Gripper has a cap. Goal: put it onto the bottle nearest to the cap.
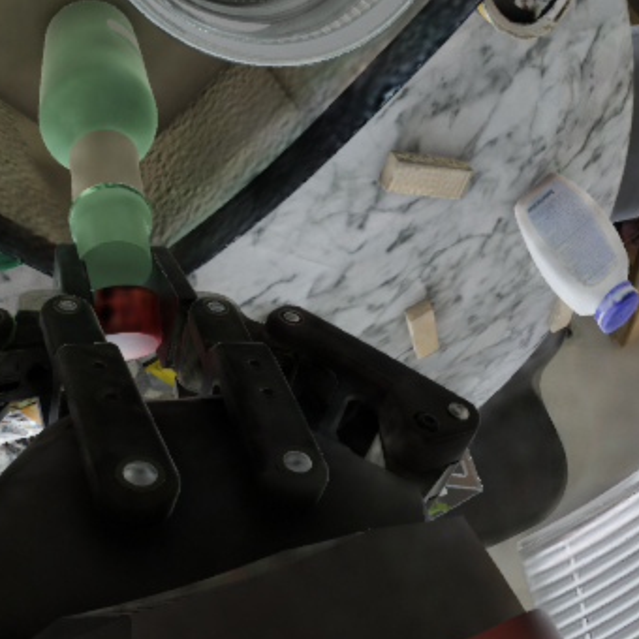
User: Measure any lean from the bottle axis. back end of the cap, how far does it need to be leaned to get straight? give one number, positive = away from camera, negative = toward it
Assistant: -16.3°
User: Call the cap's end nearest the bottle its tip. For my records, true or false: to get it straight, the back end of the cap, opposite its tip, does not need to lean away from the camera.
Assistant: True
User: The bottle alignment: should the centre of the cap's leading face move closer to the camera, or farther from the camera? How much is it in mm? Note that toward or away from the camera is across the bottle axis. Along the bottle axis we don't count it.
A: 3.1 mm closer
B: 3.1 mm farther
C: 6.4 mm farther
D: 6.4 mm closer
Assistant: D
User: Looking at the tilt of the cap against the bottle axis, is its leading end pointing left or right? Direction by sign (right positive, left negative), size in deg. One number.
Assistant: -1.5
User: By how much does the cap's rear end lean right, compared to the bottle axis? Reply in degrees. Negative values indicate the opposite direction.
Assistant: 1.5
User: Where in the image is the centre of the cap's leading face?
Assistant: [117, 304]
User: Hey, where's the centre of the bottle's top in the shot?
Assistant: [114, 269]
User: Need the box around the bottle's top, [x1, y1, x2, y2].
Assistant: [76, 241, 152, 295]
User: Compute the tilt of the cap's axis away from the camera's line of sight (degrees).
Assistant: 64.2
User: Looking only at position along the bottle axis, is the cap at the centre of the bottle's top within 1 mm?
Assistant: no
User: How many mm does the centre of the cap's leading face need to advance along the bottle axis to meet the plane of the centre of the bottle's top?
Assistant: 7.4 mm
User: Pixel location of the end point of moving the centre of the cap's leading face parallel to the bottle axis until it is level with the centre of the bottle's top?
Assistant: [115, 285]
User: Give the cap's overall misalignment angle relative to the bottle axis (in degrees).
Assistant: 16.3
